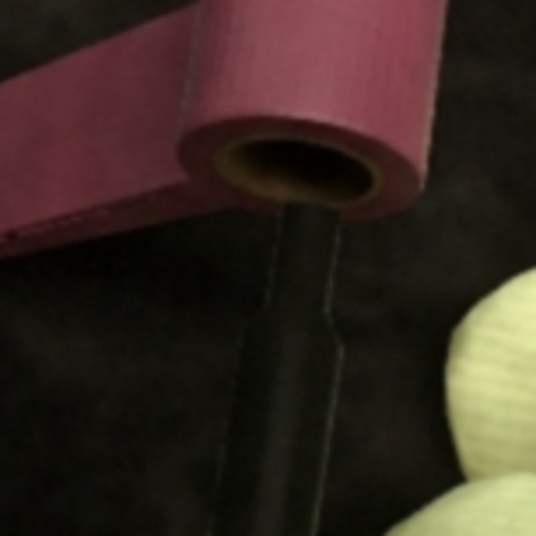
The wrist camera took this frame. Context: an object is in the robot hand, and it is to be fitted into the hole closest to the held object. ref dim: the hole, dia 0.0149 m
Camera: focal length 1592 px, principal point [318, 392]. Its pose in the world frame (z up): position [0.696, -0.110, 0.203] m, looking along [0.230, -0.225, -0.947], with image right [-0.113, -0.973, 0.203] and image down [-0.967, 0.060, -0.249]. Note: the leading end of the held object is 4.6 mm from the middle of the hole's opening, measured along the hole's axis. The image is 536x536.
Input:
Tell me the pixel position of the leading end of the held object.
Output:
[311, 210]
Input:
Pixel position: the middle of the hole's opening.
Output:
[298, 172]
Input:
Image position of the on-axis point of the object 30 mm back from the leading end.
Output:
[264, 515]
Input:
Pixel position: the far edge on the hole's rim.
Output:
[294, 202]
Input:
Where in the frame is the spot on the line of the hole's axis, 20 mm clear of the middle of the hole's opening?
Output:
[270, 363]
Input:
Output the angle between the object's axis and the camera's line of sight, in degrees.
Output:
75°
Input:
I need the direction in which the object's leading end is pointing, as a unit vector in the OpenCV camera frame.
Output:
[0.15, -0.98, 0.14]
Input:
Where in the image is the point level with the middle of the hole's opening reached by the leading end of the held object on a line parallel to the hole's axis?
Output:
[318, 167]
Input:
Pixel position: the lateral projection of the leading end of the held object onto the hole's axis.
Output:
[292, 215]
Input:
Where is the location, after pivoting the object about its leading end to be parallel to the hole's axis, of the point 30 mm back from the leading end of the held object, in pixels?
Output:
[268, 510]
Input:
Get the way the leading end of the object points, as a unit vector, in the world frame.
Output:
[0.96, -0.24, 0.14]
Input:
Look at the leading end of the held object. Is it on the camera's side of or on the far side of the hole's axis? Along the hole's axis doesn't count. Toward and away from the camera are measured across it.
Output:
Camera's side
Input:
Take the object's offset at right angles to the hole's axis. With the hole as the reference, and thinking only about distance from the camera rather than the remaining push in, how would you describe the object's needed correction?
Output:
Further from the camera
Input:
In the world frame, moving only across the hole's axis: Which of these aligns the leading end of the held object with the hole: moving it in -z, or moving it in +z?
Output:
-z
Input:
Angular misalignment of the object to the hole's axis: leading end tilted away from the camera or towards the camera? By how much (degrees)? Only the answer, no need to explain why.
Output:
Towards, 8°
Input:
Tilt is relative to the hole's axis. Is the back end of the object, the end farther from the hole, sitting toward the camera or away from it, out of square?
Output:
Away from it
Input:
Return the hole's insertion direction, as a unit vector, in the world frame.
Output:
[0.97, -0.25, 0.00]
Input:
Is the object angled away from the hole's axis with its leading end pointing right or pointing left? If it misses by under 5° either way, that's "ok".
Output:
ok
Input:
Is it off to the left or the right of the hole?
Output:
right
